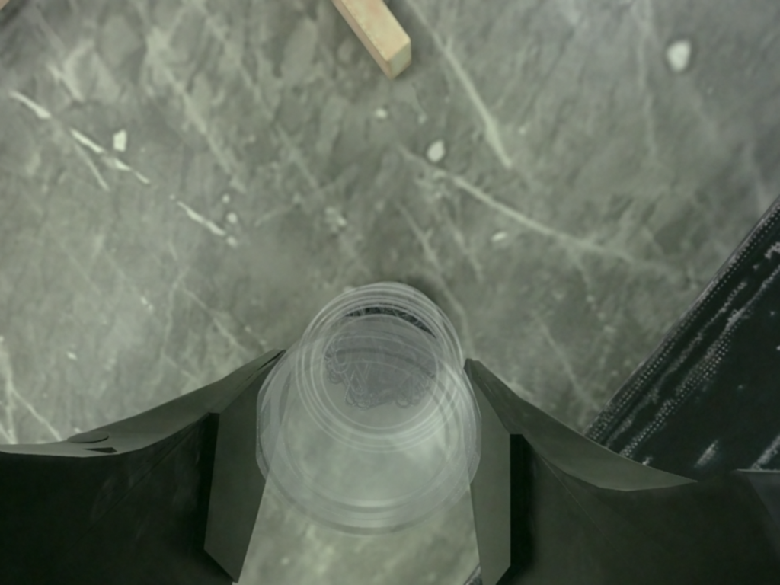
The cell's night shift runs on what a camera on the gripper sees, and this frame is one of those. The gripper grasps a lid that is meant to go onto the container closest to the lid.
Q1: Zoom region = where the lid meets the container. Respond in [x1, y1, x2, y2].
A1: [210, 240, 510, 540]
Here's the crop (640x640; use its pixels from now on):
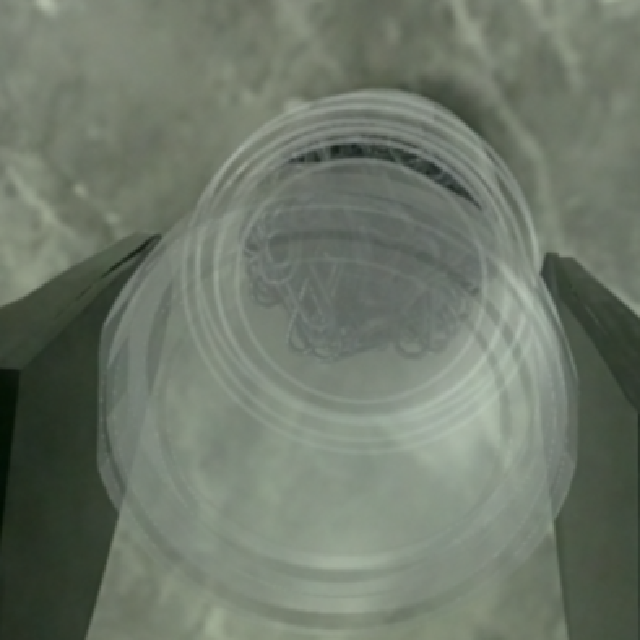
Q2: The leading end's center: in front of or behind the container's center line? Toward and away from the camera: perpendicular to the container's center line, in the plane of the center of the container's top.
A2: Behind
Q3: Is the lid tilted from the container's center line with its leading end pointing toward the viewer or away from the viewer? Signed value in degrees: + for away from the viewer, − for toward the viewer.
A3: -4
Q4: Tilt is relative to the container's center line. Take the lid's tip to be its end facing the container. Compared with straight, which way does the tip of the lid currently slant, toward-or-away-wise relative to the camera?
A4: Toward the camera
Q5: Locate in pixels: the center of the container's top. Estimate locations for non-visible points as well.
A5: (360, 284)
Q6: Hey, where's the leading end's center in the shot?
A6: (340, 378)
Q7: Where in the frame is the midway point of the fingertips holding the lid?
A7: (352, 236)
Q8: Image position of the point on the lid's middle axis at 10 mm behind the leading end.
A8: (333, 417)
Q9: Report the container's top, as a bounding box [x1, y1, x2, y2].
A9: [212, 137, 510, 426]
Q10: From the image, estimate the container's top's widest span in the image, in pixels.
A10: 300 px
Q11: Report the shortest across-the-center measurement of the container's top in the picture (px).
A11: 285 px
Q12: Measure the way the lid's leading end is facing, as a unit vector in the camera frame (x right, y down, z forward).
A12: [0.04, -0.21, 0.98]
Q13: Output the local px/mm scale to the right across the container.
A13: 6.1
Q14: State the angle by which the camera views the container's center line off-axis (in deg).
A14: 19°
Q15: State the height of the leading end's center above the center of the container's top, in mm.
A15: 32.3 mm
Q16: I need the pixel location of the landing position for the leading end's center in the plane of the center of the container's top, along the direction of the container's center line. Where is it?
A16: (358, 297)
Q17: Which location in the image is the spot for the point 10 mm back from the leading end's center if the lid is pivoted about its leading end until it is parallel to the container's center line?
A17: (332, 412)
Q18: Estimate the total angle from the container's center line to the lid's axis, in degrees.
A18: 4°
